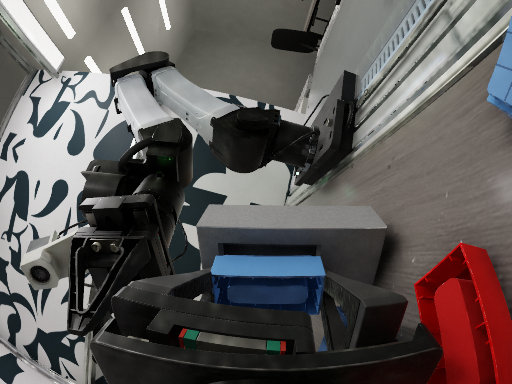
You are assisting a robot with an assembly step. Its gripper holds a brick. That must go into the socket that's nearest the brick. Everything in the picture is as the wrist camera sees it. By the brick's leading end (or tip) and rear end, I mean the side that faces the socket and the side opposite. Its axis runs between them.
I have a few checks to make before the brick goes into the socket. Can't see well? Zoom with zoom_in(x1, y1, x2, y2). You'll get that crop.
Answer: zoom_in(160, 184, 360, 384)
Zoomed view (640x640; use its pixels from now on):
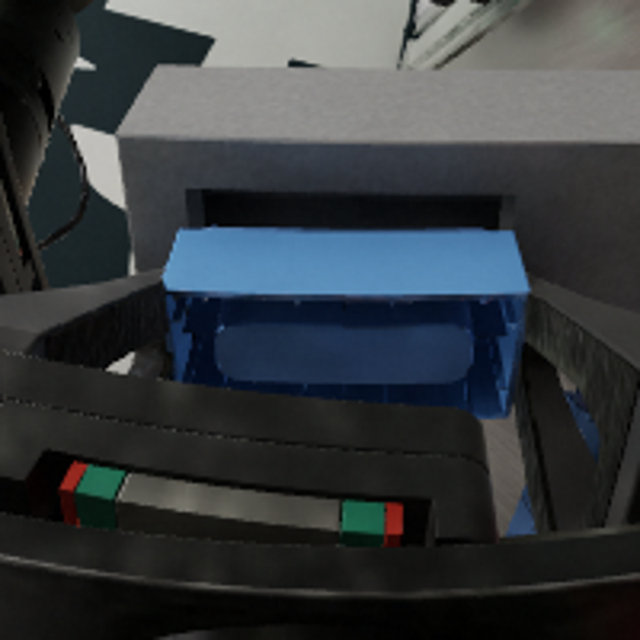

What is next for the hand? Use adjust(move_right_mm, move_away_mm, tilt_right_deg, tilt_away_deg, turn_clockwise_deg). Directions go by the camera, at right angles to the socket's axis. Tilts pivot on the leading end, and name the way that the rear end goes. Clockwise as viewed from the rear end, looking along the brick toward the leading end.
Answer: adjust(0.4, -2.3, -1, 1, 0)

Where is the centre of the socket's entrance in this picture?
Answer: [349, 262]

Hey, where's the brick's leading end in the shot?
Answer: [346, 281]

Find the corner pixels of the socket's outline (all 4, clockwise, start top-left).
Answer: [184, 188], [517, 193], [499, 323], [198, 316]

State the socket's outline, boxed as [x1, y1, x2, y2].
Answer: [184, 188, 517, 323]

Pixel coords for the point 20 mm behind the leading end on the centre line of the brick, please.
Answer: [344, 346]

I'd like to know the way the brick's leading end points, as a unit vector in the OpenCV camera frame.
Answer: [0.06, -0.33, 0.94]

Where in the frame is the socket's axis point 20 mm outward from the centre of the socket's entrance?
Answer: [345, 325]

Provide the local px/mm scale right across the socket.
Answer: 4.9

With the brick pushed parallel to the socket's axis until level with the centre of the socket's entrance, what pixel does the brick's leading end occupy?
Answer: [346, 270]

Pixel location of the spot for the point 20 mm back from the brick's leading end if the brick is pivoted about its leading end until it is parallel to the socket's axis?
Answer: [342, 347]
